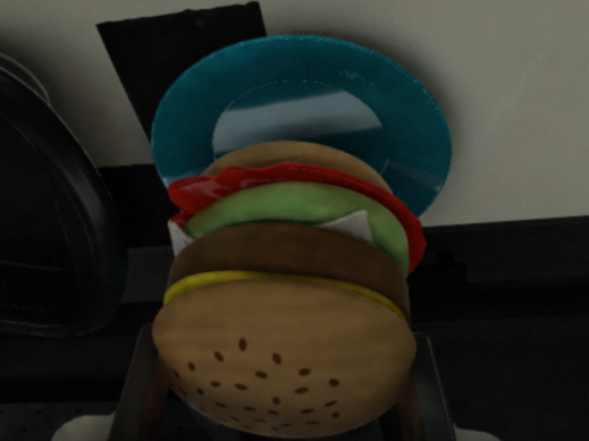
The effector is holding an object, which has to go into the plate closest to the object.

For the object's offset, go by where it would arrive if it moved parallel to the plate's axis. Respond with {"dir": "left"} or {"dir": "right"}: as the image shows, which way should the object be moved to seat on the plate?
{"dir": "right"}
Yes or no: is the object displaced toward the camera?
No
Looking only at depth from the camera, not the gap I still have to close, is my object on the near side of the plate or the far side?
It's on the far side.
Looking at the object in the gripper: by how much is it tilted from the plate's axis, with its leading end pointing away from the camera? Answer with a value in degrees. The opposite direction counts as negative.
-5
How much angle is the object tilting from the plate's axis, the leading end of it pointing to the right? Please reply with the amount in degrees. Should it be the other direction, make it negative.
-1
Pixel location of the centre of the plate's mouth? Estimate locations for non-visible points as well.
(298, 165)
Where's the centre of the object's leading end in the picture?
(293, 201)
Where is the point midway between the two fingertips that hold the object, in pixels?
(283, 337)
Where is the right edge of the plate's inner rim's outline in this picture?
(439, 176)
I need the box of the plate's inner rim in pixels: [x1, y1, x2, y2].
[160, 45, 441, 247]
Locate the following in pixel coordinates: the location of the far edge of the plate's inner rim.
(291, 248)
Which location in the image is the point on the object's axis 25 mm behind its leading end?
(288, 269)
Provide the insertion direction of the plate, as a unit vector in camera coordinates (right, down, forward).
[0.09, -0.74, 0.67]
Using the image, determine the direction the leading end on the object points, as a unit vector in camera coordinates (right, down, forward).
[0.08, -0.80, 0.60]
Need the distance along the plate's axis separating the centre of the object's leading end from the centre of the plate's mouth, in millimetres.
15.4
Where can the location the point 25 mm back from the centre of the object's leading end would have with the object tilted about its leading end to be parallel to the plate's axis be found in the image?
(287, 265)
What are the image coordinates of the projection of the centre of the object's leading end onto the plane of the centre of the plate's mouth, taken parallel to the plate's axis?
(295, 166)
